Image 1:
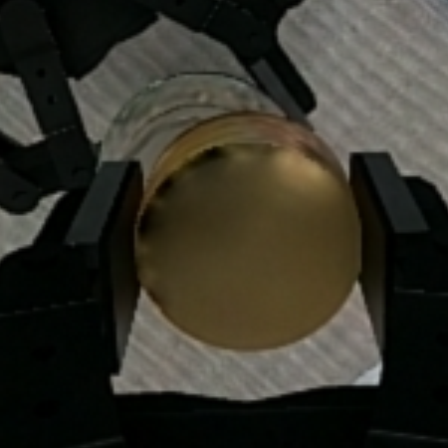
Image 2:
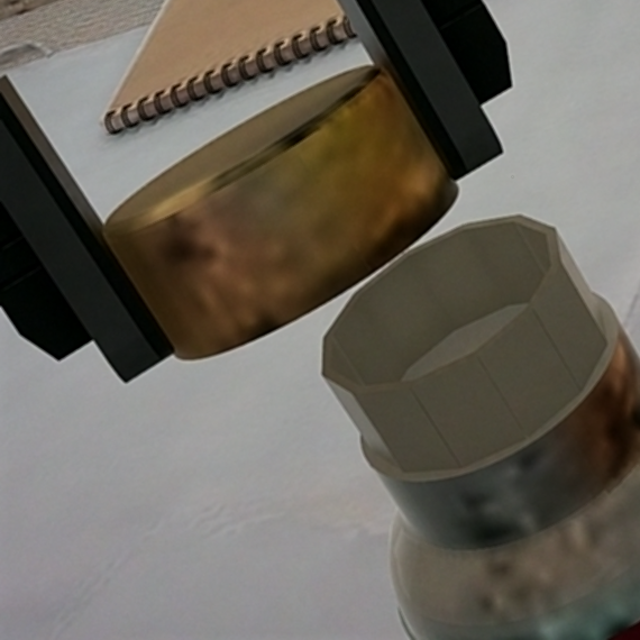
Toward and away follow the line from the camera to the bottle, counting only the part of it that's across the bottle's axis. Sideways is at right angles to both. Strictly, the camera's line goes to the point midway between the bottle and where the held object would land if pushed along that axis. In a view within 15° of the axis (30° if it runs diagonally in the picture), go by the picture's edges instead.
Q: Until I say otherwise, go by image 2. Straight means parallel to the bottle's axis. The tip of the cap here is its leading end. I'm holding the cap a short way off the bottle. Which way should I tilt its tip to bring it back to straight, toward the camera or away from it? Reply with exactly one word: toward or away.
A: away

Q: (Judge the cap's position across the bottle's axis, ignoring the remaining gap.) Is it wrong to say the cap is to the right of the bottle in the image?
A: Yes
